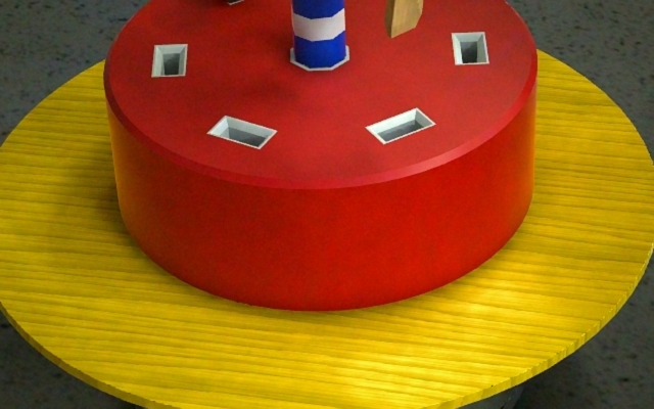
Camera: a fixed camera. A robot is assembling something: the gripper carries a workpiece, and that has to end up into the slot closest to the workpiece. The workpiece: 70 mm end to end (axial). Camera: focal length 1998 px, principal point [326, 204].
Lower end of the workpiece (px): [401, 32]
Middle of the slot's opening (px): [400, 125]
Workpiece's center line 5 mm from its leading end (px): [403, 13]
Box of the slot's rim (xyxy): [371, 111, 429, 140]
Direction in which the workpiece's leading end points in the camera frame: [-0.07, 0.76, 0.64]
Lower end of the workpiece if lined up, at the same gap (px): [398, 33]
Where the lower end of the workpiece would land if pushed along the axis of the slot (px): [403, 124]
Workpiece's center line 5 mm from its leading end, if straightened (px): [400, 12]
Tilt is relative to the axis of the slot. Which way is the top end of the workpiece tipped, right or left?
It's tipped right.
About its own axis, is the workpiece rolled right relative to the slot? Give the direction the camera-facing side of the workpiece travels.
Yes
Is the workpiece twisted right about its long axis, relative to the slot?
Yes
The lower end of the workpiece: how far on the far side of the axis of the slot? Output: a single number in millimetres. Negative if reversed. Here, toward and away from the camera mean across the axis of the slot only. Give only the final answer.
0.4
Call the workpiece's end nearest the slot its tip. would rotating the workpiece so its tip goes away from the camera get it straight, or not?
no
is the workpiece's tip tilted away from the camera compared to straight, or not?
yes
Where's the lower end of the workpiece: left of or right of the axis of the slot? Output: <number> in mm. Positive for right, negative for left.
0.6
